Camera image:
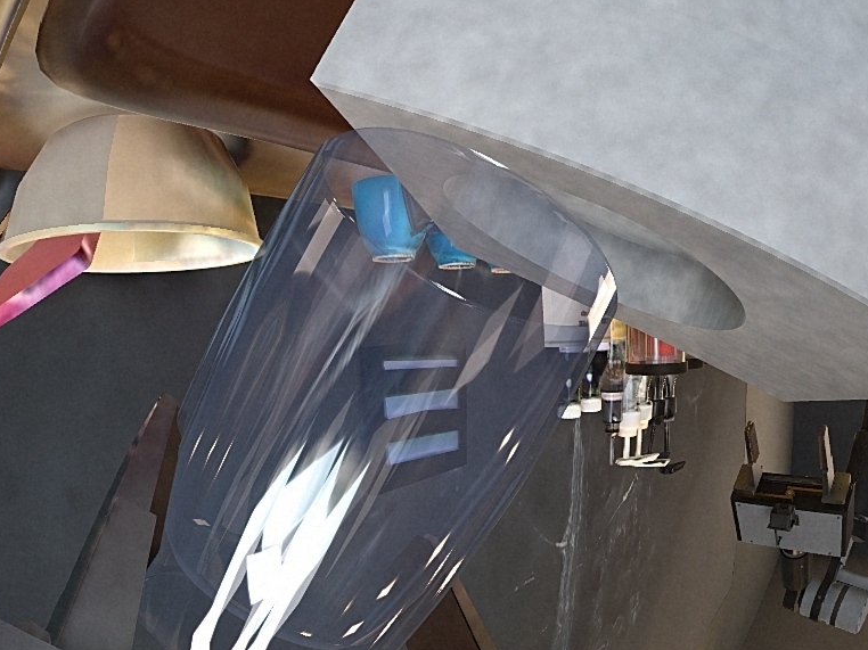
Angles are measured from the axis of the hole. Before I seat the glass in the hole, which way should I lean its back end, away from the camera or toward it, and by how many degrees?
Away from the camera, by 14 degrees.
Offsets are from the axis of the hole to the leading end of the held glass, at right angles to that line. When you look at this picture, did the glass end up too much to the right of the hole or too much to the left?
left
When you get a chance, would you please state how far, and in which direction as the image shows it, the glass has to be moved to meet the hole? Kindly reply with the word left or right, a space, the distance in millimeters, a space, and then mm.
right 30.4 mm
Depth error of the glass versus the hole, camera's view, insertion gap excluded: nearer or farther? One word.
nearer
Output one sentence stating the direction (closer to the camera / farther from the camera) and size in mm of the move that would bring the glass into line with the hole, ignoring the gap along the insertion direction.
Move it 9.4 mm farther from the camera.
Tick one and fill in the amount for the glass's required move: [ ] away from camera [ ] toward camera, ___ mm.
Away from camera, 9.4 mm
